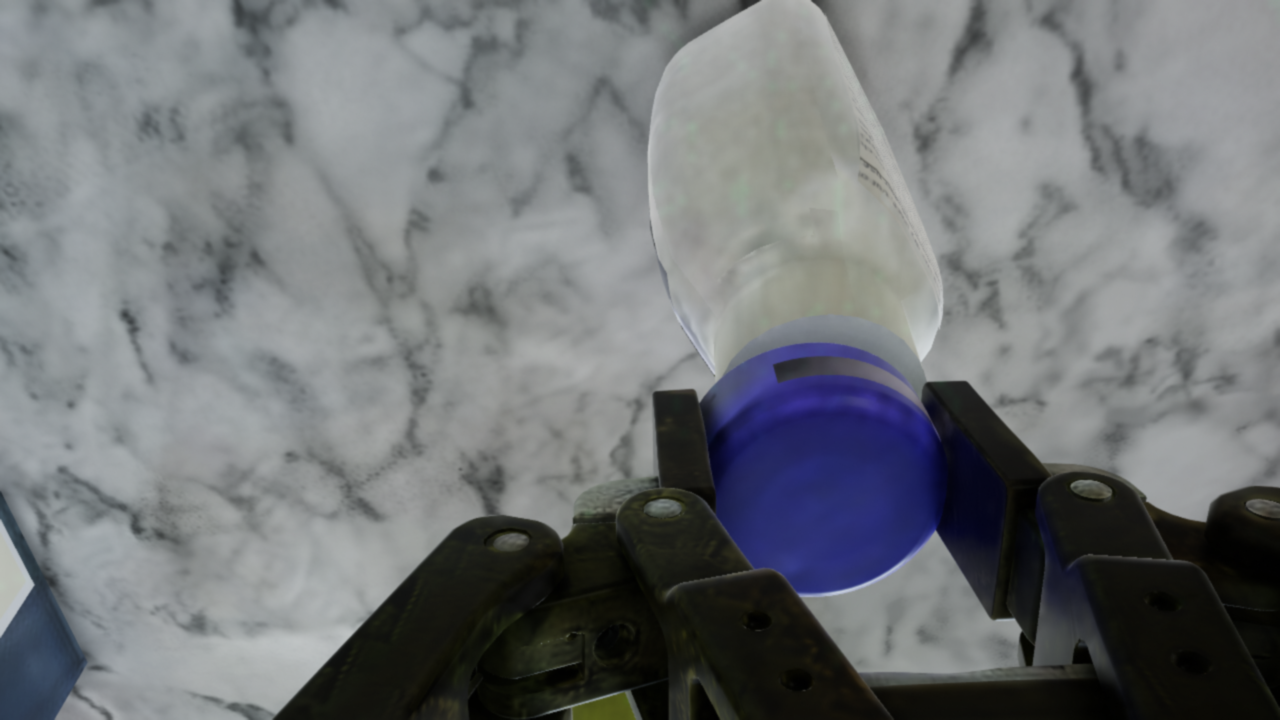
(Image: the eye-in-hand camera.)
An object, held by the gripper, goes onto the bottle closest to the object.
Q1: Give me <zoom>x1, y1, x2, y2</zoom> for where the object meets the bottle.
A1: <zoom>580, 180, 1040, 640</zoom>
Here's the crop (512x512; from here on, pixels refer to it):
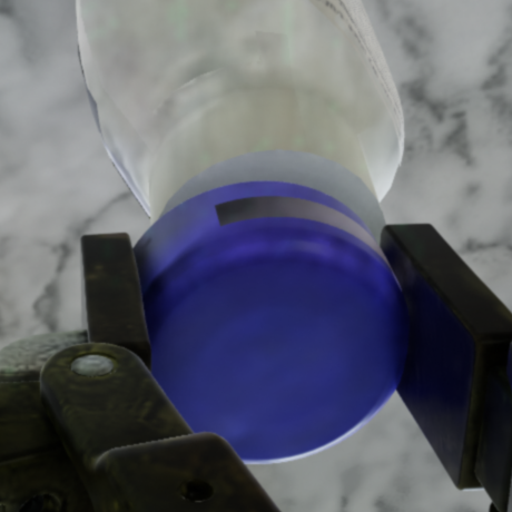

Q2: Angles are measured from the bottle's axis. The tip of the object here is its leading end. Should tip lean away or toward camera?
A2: toward

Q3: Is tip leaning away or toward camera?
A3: away

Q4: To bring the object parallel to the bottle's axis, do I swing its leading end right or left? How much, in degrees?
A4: right, 5°

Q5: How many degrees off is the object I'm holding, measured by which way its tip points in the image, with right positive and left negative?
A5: -5°

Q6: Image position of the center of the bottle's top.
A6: [268, 246]

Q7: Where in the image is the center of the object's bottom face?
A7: [249, 294]

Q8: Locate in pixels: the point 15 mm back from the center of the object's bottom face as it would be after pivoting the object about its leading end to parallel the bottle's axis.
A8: [259, 362]

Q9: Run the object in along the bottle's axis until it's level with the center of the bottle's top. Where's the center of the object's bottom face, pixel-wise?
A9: [243, 252]
